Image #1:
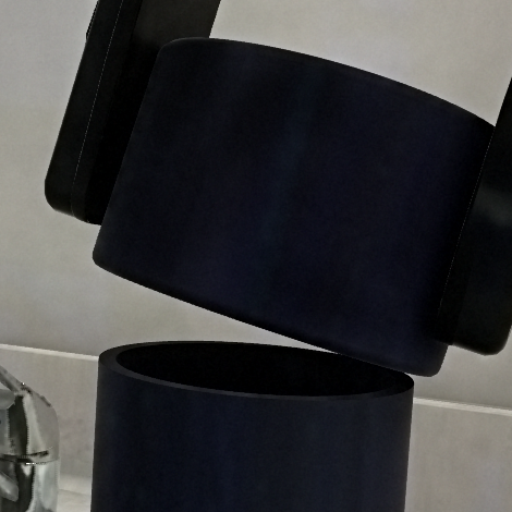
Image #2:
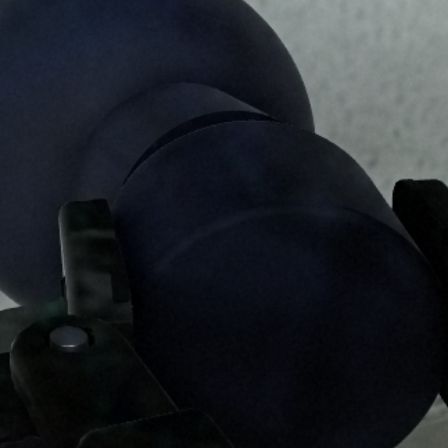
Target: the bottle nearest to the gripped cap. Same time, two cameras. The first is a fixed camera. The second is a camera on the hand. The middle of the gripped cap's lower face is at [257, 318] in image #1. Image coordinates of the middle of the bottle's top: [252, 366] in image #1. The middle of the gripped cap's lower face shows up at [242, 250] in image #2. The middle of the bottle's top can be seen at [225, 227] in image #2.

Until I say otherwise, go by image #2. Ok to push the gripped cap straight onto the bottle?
No. Tilt the gripped cap's rear end 12° to the right and 9° toward the top of the picture, pivoting on its leading end. Move the gripped cap 1.7 mm toward the top of the picture. Then slide it straight on.
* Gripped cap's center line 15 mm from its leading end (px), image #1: [298, 198]
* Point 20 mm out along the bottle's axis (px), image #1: [263, 196]
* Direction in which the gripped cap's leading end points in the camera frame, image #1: [-0.31, 0.95, 0.03]
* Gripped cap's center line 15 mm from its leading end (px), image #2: [263, 304]
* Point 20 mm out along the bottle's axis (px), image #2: [284, 274]
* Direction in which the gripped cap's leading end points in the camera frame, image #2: [0.01, -0.32, 0.95]
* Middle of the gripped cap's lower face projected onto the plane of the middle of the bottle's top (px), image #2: [227, 238]
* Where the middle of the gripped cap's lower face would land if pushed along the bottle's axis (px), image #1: [254, 363]
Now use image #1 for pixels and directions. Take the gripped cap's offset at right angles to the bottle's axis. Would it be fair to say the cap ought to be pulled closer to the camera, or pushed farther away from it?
pulled
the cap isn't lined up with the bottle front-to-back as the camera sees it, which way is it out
back, away from the camera
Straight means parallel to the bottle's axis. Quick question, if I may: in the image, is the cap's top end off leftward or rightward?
It is off 15° rightward.
